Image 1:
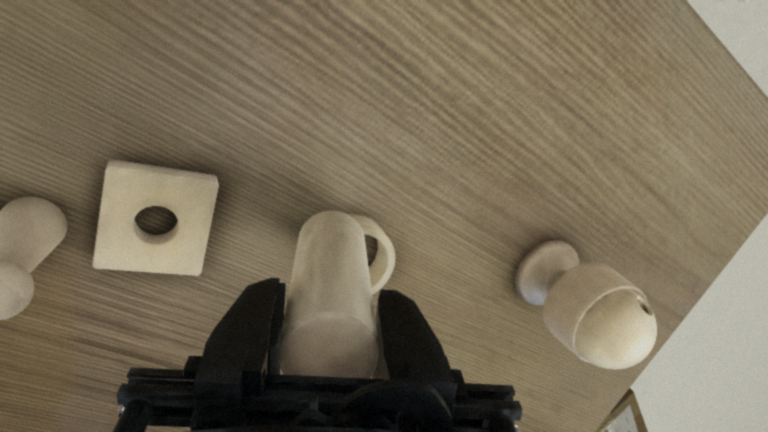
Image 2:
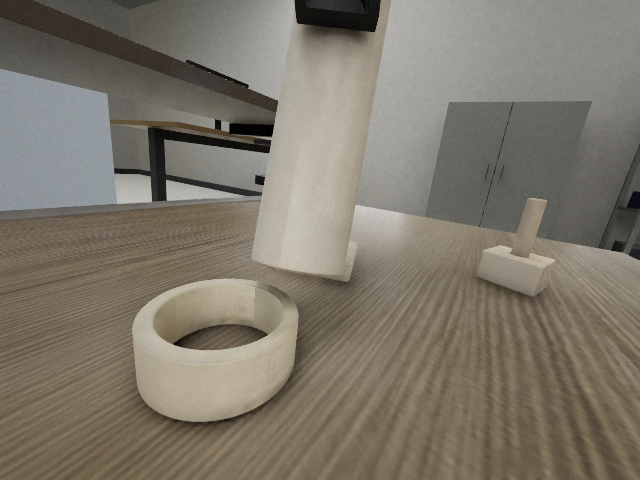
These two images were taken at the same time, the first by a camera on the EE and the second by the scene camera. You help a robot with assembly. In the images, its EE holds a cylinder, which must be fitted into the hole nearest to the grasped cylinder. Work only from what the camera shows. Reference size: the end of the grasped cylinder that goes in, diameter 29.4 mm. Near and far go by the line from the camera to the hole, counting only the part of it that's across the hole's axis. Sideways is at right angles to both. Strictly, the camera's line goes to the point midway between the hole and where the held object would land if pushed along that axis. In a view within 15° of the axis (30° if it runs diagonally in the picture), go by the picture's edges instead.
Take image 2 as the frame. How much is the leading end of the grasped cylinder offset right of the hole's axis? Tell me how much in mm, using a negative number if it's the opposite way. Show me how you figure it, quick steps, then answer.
Leading end at (297, 267), hole at (223, 309)
Gap along the axis ≈ 8.5 mm
Pushed straight in, it lands at (295, 291)
Its miss has a component of 70.2 px right
Scale that way ≈ 3.4 px/mm
Offset = 70.2 / 3.4 = 20.6 mm
Final answer: +20.6

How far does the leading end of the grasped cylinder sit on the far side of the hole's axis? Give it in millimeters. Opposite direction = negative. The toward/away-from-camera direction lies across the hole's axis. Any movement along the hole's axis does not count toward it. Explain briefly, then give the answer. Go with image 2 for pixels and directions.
Image 2: leading end at (297, 267), hole at (223, 309)
Image 1: leading end at (331, 241), hole at (355, 265)
Let g be the gap along the axis, d the offset away from image 2's camera, and s the offset to the right in image 2
s ≈ 20.6 mm
In image 2 it looks 11.5 mm out along the axis: 0.86 g + 0.5 d - 0.07 s = 11.5
In image 1 it looks -3.4 mm across the axis (right is positive): -0.94 d + 0.35 s = -3.4
Solving: g = 8.5 mm, d = 11.3 mm
Final answer: +11.3

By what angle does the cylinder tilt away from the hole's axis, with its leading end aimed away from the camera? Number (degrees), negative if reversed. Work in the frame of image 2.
-14

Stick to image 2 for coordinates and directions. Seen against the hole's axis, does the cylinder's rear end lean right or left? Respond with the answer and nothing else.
Right
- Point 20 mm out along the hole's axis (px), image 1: (368, 286)
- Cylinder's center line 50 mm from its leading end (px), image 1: (330, 293)
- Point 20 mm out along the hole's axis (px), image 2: (224, 238)
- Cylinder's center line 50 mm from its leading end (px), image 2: (324, 112)
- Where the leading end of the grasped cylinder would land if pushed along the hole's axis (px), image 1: (327, 233)

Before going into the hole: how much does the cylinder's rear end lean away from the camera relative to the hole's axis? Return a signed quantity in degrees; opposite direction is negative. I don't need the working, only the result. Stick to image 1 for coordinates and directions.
-11
